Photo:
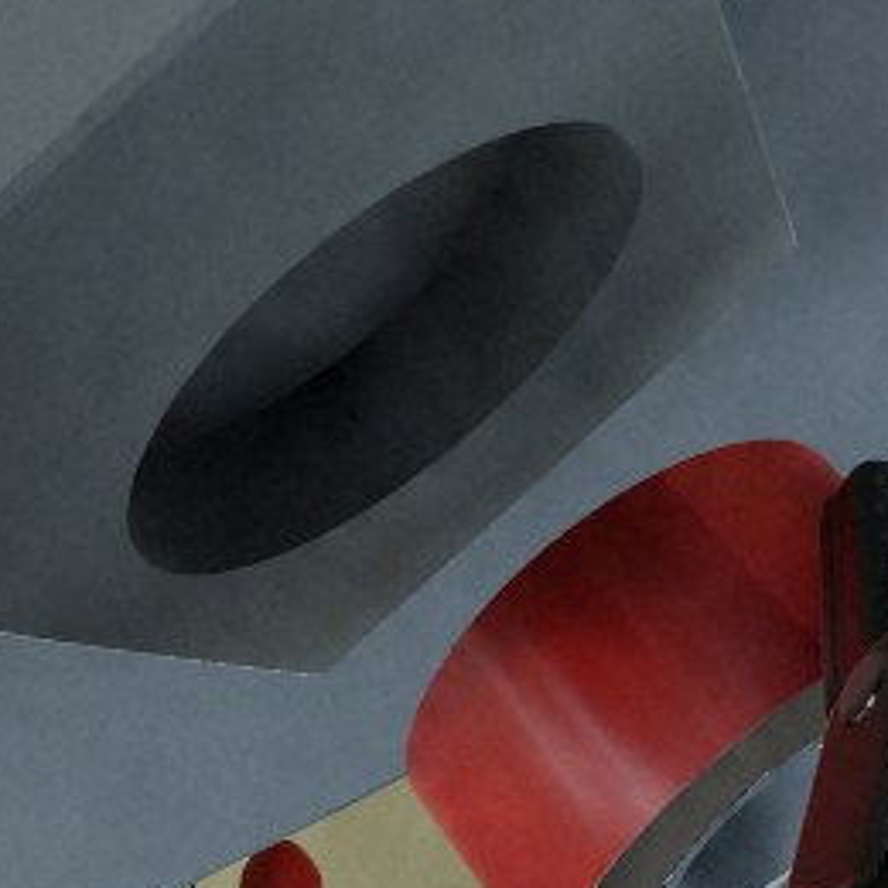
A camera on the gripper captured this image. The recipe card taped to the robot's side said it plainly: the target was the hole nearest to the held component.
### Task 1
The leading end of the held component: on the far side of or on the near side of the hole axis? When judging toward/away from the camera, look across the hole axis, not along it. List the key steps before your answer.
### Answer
Leading end at (630,639), hole at (398,363)
Gap along the axis ≈ 24.5 mm
Pushed straight in, it lands at (472,456)
Its miss has a component of 118.1 px to the far side
Scale that way ≈ 3.61 px/mm
Offset = 118.1 / 3.61 = 32.7 mm
Final answer: far side

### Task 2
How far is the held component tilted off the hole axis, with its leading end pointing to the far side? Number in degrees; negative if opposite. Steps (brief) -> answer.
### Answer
If it were straight, the held component would be seen about 81° from end-on
It's seen about 66° from end-on
Its rear end leans 81 - 66 = 15° to the near side, so its leading end points to the far side
Final answer: 15

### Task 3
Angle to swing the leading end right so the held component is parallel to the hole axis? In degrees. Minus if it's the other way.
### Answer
-1
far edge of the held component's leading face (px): (693,711)
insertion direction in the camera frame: [-0.66, -0.70, 0.29]
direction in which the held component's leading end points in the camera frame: [-0.60, -0.59, 0.53]
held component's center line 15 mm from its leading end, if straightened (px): (732,755)
